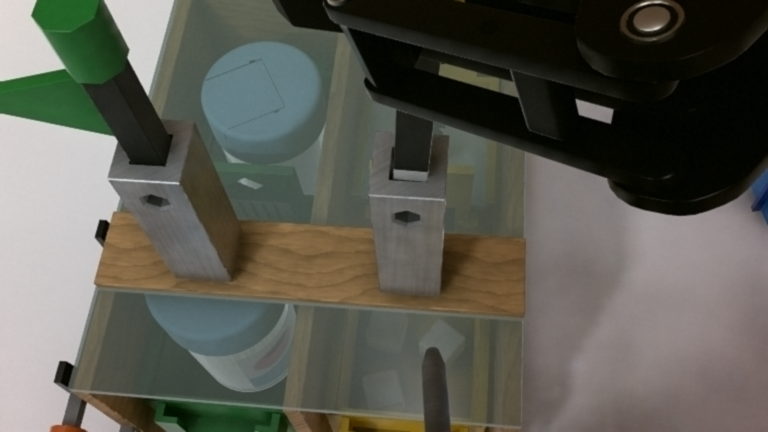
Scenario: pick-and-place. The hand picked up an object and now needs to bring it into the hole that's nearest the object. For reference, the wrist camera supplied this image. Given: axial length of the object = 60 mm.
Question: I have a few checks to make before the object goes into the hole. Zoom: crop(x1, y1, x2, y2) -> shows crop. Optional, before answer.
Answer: crop(220, 32, 620, 432)
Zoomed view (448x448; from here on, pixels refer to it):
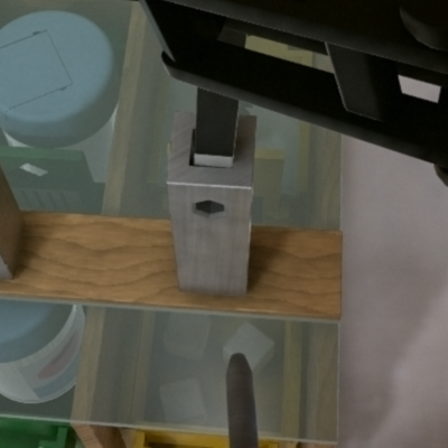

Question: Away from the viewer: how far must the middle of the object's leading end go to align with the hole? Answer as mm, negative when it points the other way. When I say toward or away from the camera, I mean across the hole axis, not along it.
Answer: 3.1

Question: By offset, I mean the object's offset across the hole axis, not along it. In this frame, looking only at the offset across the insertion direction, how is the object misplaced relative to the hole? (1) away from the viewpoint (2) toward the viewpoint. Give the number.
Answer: 2

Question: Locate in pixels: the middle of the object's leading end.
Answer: x=237, y=356

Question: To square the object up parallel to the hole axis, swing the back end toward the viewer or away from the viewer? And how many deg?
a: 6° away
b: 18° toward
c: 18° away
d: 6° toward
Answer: c

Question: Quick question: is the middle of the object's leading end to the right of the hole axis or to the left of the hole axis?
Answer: Right

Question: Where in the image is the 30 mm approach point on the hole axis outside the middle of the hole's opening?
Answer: x=199, y=326

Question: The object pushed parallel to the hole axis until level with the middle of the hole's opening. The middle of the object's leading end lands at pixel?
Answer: x=248, y=206

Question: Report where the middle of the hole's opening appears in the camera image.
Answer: x=209, y=209

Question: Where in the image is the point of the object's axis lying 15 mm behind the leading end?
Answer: x=241, y=415
